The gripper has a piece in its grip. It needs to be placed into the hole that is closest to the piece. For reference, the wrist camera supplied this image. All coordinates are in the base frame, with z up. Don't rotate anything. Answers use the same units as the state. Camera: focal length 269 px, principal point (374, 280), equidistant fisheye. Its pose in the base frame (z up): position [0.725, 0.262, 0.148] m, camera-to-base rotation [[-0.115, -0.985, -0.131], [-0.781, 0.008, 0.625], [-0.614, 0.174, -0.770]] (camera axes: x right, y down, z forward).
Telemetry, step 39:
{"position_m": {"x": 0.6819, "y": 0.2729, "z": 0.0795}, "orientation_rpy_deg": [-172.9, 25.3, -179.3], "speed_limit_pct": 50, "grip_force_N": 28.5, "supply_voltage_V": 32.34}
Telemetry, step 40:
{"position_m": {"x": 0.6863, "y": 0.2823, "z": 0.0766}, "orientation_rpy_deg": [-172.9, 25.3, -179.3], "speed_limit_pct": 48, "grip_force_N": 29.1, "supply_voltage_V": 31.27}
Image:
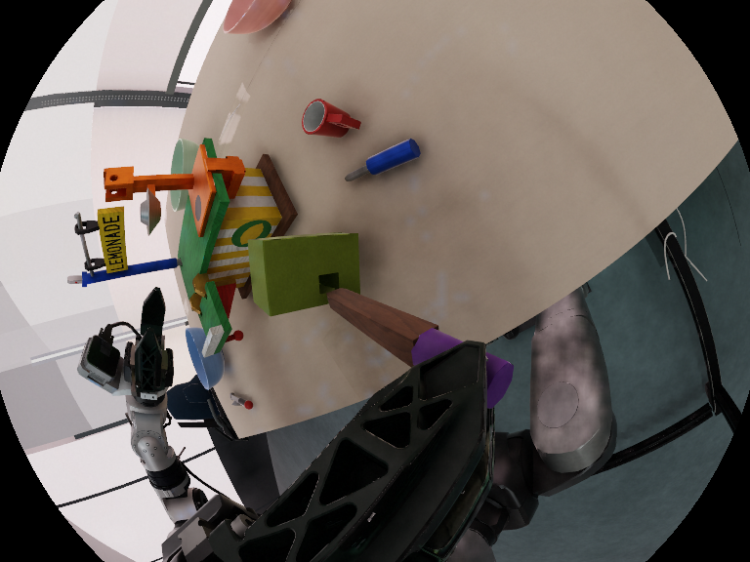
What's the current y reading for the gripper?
0.2823
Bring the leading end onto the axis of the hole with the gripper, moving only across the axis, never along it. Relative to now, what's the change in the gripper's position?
{"x": 0.0052, "y": -0.0013, "z": -0.0027}
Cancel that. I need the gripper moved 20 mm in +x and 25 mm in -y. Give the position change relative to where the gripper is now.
{"x": 0.0200, "y": -0.0250, "z": 0.0000}
